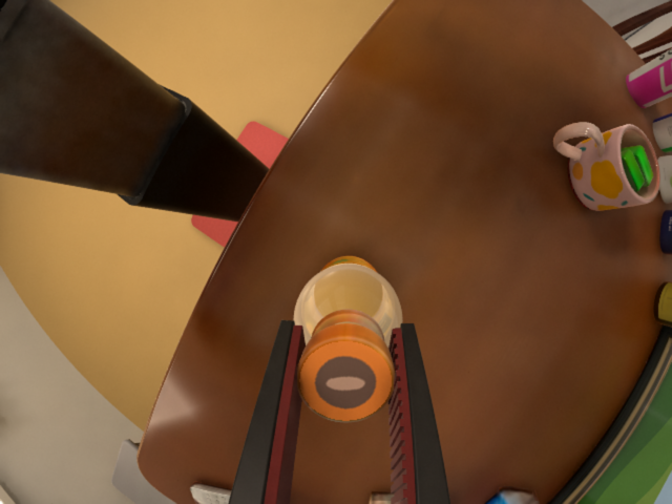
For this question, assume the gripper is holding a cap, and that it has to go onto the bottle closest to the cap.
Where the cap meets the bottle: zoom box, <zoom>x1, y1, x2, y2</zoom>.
<zoom>260, 250, 440, 430</zoom>
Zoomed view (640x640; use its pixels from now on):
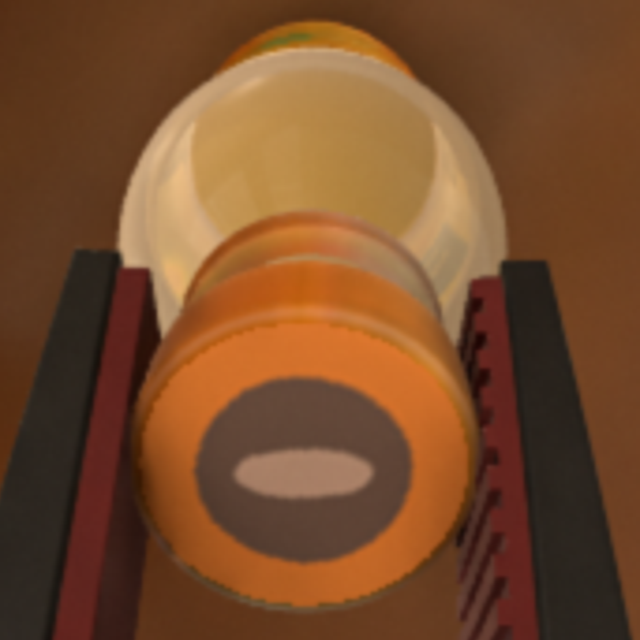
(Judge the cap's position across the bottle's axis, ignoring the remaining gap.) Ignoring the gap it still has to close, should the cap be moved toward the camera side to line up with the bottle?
No
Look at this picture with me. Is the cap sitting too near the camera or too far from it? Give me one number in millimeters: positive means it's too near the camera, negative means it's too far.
+4.3 mm
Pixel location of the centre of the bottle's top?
[311, 352]
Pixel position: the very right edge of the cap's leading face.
[468, 411]
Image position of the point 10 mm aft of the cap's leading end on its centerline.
[304, 455]
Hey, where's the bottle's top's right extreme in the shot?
[442, 352]
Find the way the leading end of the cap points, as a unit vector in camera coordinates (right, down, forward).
[0.05, -0.05, 1.00]
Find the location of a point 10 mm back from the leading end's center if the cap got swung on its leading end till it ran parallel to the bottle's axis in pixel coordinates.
[305, 454]
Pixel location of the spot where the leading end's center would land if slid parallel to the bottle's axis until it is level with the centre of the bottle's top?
[308, 321]
